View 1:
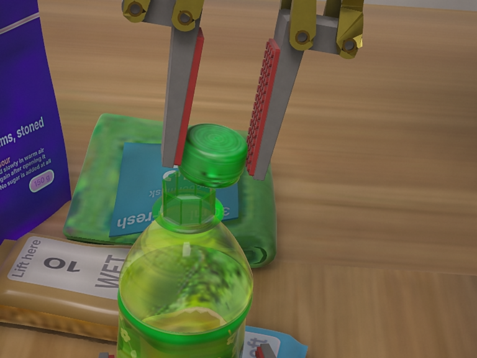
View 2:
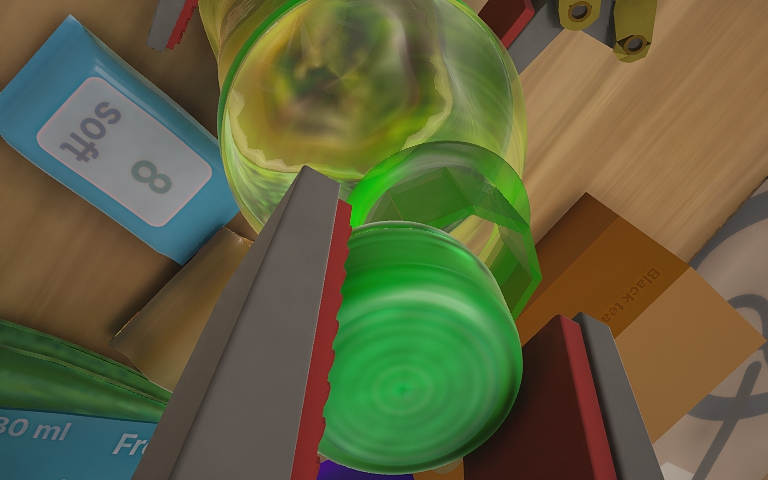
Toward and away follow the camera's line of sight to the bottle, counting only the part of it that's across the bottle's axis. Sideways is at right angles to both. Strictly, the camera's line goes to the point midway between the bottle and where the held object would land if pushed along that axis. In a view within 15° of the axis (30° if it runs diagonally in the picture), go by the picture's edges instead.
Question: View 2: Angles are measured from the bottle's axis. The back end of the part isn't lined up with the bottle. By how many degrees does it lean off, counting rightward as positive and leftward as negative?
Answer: -6.8°
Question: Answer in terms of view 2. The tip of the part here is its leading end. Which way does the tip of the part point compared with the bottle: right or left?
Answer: Right
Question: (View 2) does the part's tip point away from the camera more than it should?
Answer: yes
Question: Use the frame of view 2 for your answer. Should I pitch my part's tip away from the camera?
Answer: No.
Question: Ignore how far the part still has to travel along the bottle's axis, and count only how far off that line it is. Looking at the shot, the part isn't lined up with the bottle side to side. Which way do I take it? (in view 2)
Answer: Right
